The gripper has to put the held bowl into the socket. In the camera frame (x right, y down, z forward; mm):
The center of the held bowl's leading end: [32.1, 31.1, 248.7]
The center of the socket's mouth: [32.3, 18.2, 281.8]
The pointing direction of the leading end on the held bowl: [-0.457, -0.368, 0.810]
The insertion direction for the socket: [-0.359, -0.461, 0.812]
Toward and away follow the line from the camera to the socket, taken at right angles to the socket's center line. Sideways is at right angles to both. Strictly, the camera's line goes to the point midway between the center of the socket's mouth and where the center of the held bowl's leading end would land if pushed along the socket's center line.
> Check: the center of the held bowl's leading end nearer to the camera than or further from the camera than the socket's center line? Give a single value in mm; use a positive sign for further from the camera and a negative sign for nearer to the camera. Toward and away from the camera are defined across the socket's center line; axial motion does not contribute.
-11.6
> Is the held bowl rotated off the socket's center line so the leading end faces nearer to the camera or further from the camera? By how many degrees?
0°
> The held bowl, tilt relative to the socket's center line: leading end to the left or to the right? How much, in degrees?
Left, 8°
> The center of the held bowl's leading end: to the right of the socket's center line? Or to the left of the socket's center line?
Left
